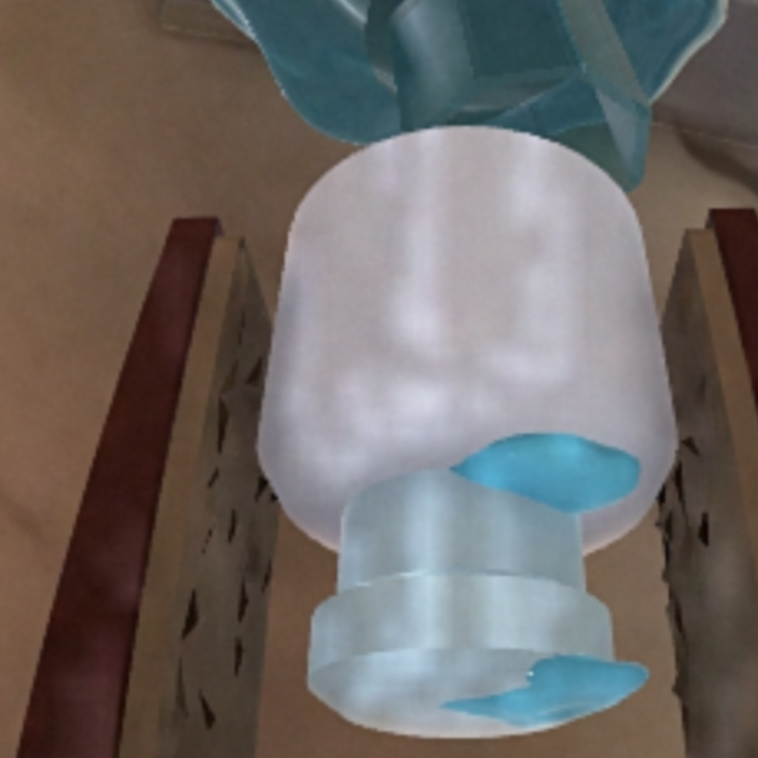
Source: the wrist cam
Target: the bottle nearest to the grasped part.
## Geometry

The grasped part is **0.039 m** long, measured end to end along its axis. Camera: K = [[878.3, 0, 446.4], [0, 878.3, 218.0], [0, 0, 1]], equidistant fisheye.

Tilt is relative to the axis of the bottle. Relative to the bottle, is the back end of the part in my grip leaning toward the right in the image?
No
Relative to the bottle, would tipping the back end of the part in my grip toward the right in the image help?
Yes
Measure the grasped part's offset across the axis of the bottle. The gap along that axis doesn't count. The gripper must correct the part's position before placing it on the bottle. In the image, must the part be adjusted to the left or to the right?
To the right
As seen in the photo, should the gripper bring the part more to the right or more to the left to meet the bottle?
It should bring it more to the right.
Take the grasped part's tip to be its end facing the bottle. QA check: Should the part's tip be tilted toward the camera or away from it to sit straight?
The tip should be tilted 6° toward the camera.
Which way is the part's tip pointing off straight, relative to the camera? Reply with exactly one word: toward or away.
away
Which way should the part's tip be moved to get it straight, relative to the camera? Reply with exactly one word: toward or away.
toward
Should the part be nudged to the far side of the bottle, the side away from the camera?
Yes
